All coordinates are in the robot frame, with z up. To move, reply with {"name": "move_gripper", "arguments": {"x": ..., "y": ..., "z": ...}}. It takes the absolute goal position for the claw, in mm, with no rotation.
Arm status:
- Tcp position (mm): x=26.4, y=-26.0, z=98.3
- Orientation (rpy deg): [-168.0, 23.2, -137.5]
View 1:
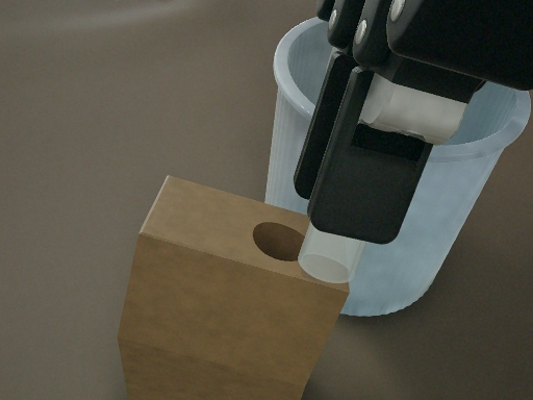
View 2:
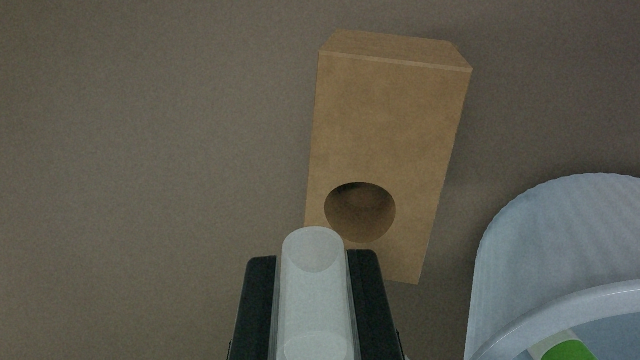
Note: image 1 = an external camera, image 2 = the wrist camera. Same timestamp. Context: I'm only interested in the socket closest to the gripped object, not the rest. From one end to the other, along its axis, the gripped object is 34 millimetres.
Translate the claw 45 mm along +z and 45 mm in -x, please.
{"name": "move_gripper", "arguments": {"x": -18.6, "y": -26.0, "z": 143.3}}
